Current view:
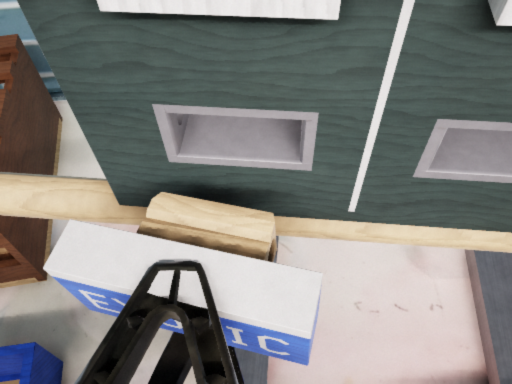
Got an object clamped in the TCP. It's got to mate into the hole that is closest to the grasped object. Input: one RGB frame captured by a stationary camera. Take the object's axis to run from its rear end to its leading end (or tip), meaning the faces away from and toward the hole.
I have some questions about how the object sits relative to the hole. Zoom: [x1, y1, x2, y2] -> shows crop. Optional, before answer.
[120, 100, 390, 370]
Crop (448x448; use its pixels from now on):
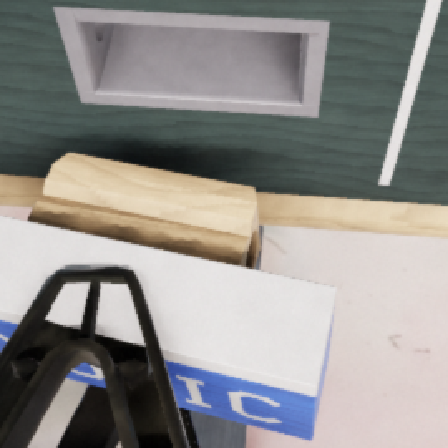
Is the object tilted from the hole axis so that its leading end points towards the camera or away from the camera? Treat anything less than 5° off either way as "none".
none
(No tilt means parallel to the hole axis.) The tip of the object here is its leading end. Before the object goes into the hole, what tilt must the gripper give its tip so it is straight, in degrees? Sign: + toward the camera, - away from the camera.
-3°
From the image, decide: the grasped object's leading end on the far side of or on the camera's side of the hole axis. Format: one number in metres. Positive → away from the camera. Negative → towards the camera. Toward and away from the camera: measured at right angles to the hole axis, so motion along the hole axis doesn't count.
+0.0158
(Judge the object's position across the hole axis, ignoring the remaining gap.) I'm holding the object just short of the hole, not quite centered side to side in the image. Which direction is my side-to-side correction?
Rightward.
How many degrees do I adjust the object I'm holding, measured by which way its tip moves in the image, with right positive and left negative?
-9°
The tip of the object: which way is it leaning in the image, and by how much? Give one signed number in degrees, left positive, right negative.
-9°
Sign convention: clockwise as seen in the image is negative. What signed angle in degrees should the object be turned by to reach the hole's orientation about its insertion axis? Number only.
-3
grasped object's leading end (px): (165, 189)
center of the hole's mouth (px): (194, 65)
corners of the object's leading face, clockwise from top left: (65, 149), (257, 185), (260, 227), (84, 191)
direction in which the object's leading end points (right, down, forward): [0.26, -0.82, 0.52]
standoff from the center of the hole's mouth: 0.0193 m
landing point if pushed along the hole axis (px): (178, 111)
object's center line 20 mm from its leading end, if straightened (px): (149, 282)
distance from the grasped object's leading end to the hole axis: 0.0158 m
